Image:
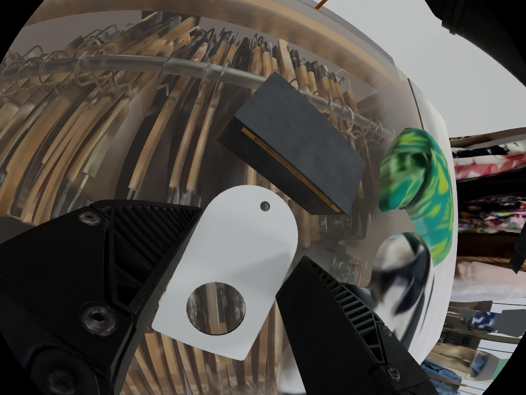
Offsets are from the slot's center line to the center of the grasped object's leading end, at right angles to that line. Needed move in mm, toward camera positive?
13.7 mm

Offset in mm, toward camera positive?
-13.7 mm

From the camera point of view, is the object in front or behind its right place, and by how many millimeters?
Behind, 13.7 mm

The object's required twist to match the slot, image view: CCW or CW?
CW

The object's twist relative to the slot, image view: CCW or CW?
CCW

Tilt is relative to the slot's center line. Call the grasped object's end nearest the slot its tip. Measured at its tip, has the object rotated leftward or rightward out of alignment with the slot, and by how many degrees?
Leftward, 5.1°

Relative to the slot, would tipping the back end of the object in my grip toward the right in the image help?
No

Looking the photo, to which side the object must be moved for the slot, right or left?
Right
